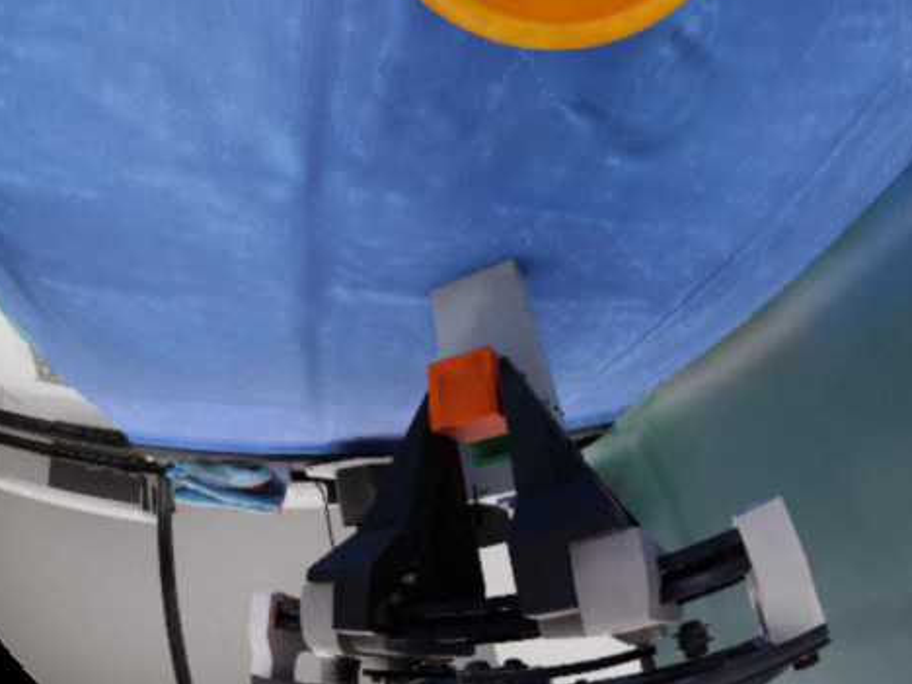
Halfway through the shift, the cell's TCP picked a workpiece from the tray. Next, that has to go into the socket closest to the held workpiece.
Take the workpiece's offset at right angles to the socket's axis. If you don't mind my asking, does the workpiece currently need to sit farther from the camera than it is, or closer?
farther
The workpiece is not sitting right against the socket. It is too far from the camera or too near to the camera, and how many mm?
Too near to the camera, by 3.5 mm.
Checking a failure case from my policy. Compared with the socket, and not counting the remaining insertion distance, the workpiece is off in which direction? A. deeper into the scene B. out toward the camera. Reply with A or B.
B
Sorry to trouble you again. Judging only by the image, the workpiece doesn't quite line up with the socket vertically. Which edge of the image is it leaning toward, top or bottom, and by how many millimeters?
Top, 5.3 mm
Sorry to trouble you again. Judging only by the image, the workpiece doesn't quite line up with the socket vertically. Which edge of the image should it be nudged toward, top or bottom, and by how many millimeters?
Bottom, 5.3 mm
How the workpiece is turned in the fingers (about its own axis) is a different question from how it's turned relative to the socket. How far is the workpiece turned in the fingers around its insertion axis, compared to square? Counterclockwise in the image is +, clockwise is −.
-4.5°
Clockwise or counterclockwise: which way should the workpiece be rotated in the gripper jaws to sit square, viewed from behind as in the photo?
Counterclockwise
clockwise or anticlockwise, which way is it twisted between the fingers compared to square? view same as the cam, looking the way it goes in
clockwise
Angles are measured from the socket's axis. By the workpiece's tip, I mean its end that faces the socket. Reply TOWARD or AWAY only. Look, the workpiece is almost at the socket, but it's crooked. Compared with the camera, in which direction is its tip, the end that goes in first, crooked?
TOWARD
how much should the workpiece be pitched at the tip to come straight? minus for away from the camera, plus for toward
-5.9°
